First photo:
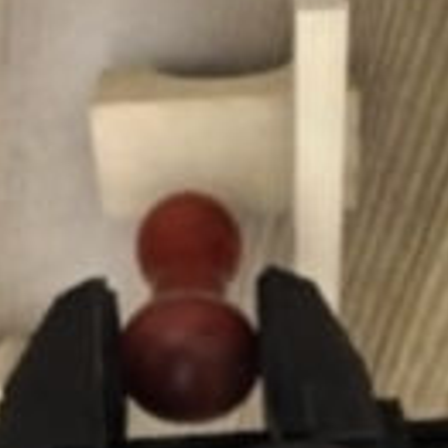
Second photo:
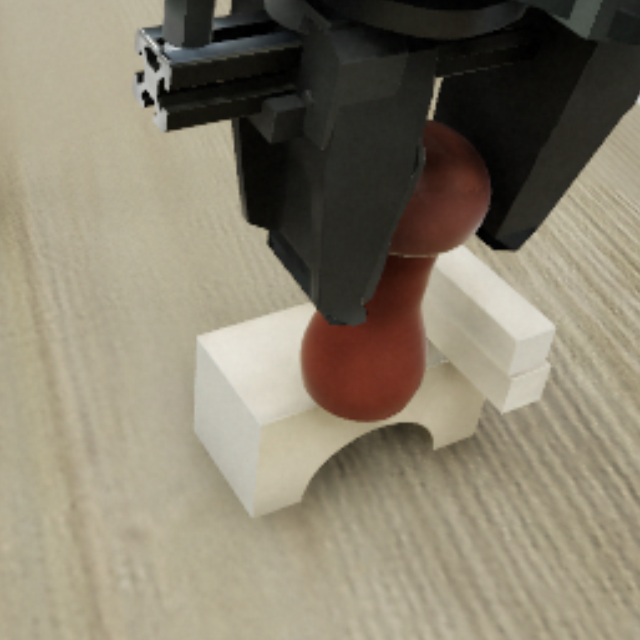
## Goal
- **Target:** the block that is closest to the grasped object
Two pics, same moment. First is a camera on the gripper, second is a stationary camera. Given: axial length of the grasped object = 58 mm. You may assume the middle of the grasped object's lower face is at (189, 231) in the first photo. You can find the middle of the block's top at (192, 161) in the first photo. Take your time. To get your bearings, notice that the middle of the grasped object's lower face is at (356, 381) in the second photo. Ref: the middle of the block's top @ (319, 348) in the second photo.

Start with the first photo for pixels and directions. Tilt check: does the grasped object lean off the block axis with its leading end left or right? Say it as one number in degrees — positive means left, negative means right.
+1
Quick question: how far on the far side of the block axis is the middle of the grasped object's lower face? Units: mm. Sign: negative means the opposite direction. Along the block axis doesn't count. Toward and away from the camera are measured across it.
+16.0
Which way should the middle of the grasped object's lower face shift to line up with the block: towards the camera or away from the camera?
Towards
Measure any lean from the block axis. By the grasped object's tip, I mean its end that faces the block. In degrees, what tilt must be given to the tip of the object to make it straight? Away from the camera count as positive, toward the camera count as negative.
+4°
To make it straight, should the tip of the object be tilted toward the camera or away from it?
The tip should be tilted 4° away from the camera.
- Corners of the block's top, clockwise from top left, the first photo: (87, 105), (289, 93), (290, 213), (102, 223)
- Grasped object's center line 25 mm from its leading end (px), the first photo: (189, 291)
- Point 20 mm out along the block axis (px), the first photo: (190, 197)
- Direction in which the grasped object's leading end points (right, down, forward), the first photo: [0.01, -0.56, 0.83]
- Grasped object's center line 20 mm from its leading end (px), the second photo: (375, 307)
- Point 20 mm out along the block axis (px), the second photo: (329, 274)
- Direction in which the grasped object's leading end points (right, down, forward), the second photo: [-0.07, 0.74, 0.67]
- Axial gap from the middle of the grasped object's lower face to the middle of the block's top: 4.6 mm
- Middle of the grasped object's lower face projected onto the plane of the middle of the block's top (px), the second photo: (353, 397)
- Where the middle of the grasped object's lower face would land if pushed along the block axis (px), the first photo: (189, 223)
